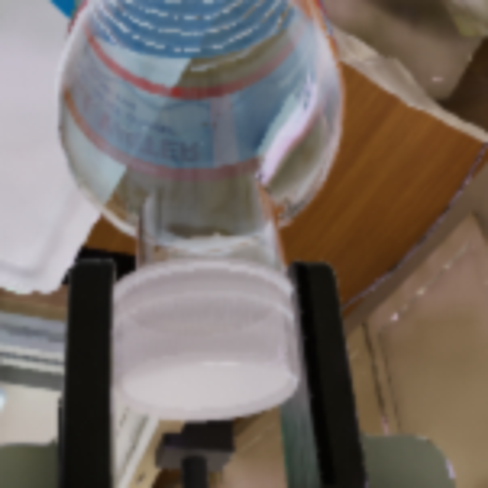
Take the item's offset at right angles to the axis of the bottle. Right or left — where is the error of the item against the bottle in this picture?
Left
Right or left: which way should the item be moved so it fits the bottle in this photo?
right
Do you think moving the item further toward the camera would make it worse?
Yes
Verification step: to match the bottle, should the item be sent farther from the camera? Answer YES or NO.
YES
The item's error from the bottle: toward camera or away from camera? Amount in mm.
Toward camera, 5 mm.
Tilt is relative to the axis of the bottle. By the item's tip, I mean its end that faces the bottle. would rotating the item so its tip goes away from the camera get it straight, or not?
yes
